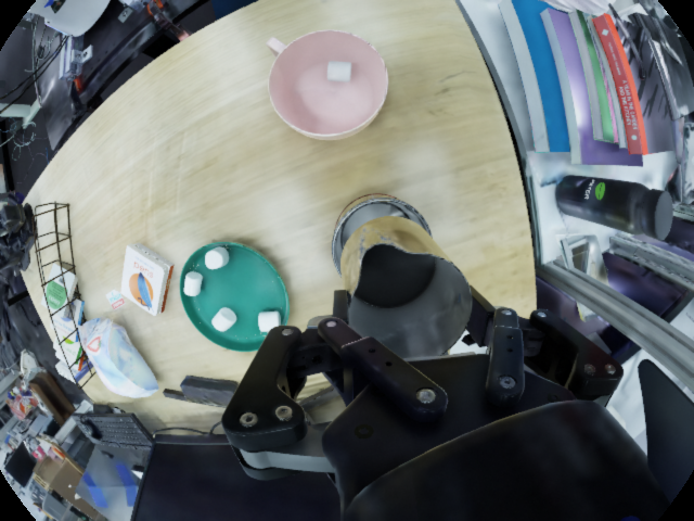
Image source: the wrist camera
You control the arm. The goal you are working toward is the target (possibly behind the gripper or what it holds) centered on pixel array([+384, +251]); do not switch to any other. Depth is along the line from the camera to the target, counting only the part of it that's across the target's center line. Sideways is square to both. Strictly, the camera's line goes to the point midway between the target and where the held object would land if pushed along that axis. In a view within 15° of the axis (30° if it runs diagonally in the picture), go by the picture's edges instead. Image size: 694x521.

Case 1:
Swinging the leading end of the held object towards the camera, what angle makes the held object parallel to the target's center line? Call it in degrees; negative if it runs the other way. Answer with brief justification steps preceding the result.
Leading end at (389, 264)
50 mm back along its center line: (400, 289)
If it were straight, that would be at (400, 289)
The difference has a component of 0.1 px away from the camera
At about 1.4 px/mm, that's 0.1 / 1.4 = 0.1 mm
Its rear end leans asin(0.1 / 50) = 0° that way
Answer: 0
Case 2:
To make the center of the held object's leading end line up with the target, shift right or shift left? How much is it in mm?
right, 0.6 mm
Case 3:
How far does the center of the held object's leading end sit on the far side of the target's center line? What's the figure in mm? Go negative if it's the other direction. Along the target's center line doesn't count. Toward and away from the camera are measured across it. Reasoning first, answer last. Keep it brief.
Leading end at (389, 264), target at (384, 251)
Gap along the axis ≈ 80.8 mm
Pushed straight in, it lands at (378, 241)
Its miss has a component of 10.8 px towards the camera
Scale that way ≈ 0.88 px/mm
Offset = 10.8 / 0.88 = 12.3 mm
Answer: -12.3
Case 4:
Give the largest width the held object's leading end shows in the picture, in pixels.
97 px
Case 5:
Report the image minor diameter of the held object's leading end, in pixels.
91 px
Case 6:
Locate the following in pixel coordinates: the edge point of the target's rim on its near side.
(362, 205)
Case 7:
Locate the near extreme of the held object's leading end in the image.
(368, 220)
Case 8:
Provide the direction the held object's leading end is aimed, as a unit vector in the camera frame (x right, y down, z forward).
[0.00, -0.30, 0.95]
